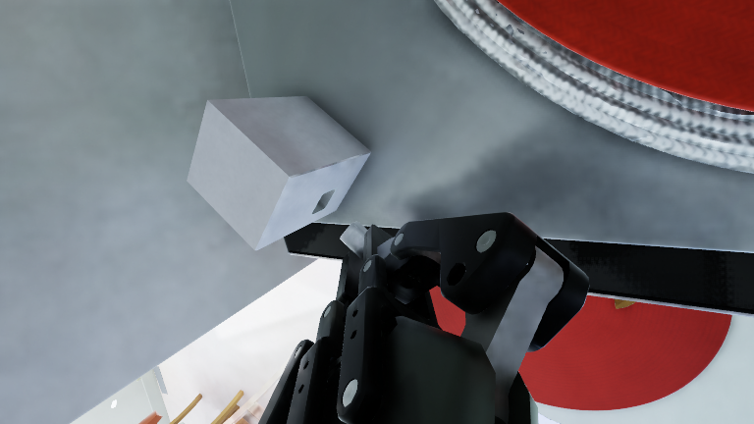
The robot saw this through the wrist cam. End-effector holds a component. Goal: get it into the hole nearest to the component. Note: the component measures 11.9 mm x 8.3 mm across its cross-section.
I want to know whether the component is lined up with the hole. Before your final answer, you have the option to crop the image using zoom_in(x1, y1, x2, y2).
zoom_in(290, 150, 390, 250)
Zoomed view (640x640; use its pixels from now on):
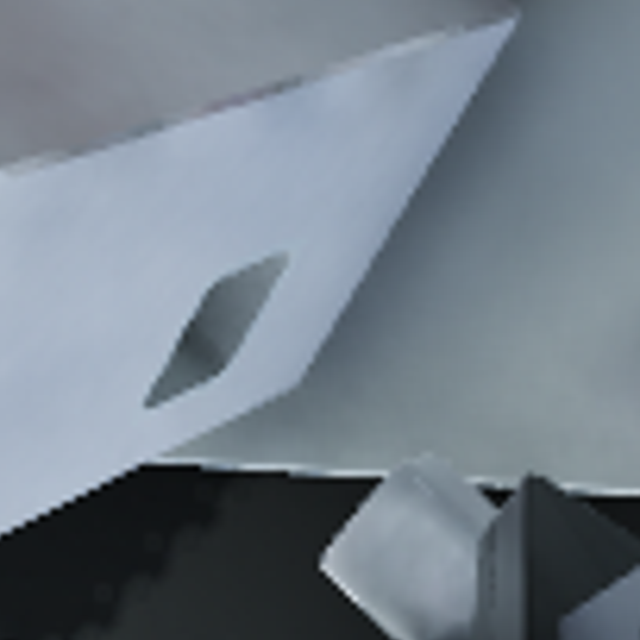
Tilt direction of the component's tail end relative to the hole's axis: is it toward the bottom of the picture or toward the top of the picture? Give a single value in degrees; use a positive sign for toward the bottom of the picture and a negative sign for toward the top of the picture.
0
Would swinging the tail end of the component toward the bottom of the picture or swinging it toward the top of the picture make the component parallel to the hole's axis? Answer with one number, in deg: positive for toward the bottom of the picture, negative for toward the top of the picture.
0
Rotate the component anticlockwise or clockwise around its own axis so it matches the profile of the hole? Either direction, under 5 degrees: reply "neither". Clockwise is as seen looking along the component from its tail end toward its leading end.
anticlockwise
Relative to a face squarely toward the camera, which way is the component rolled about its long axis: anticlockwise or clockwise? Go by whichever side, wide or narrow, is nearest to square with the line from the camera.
anticlockwise
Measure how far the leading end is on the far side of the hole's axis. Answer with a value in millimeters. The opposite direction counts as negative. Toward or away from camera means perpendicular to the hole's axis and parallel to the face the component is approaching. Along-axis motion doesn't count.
2.2
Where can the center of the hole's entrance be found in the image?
(217, 330)
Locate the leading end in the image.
(373, 503)
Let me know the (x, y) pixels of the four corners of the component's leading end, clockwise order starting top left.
(397, 457), (435, 444), (351, 547), (309, 564)
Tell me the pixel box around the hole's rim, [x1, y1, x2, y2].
[136, 244, 299, 416]
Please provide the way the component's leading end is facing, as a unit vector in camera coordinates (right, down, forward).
[-0.73, -0.67, 0.17]
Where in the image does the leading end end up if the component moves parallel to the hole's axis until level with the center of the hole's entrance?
(209, 351)
